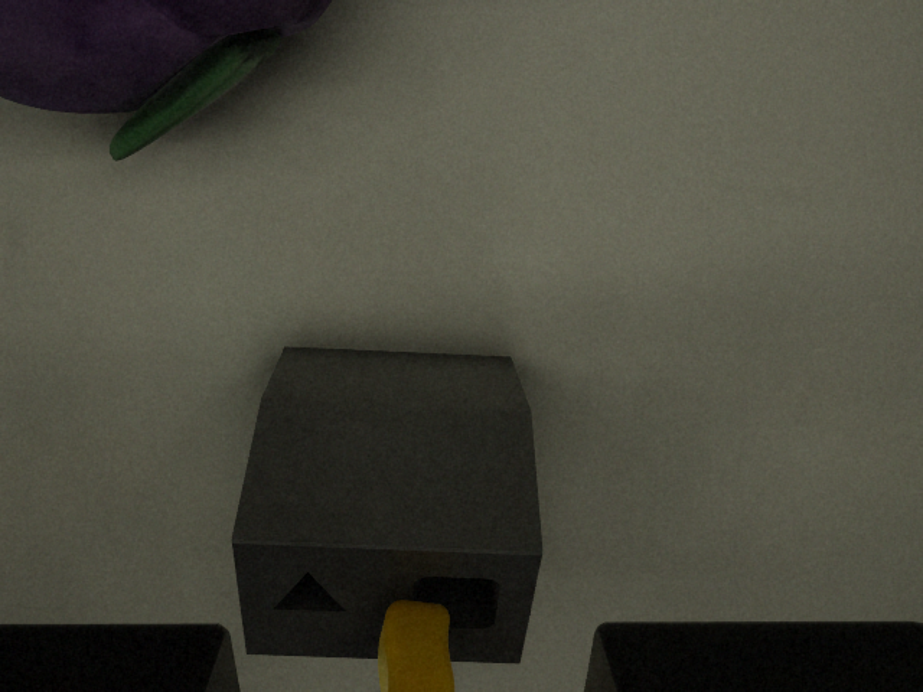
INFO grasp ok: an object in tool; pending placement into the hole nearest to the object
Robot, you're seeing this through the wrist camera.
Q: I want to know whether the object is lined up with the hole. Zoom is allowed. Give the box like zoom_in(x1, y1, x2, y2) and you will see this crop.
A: zoom_in(290, 412, 570, 692)
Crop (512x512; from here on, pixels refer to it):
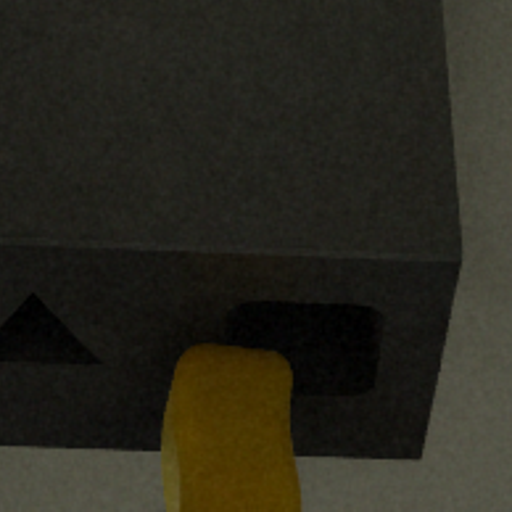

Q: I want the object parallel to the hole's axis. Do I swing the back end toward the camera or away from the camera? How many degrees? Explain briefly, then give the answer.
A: Leading end at [229, 368]
10 mm back along its center line: [228, 459]
If it were straight, that would be at [226, 459]
The difference has a component of 0.7 px away from the camera
At about 5.7 px/mm, that's 0.7 / 5.7 = 0.1 mm
Its back end leans asin(0.1 / 10) = 1° that way, so its leading end points toward the camera
Answer: 1° toward

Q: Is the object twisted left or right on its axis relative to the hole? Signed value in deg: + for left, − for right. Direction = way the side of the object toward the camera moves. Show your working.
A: Across its leading end, its midline runs from [176, 363] to [281, 373]
Matched to the hole, that would run from [176, 367] to [282, 369]
So it's rolled about 7° right
Answer: -7

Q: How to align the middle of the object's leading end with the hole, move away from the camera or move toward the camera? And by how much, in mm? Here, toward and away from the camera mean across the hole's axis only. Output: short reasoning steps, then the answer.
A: Leading end at [229, 368], hole at [302, 350]
Gap along the axis ≈ 1.9 mm
Pushed straight in, it lands at [230, 351]
Its miss has a component of 2.7 px away from the camera
Scale that way ≈ 5.82 px/mm
Offset = 2.7 / 5.82 = 0.5 mm
Answer: 0.5 mm toward

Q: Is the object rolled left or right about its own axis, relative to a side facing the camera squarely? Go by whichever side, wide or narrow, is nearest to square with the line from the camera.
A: right

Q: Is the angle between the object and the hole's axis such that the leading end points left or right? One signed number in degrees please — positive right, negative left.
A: -1

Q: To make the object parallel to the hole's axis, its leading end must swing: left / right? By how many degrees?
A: 1° right

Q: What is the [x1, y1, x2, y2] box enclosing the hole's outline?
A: [221, 299, 388, 397]

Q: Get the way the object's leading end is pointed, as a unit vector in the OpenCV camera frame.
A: [-0.02, -0.67, 0.74]
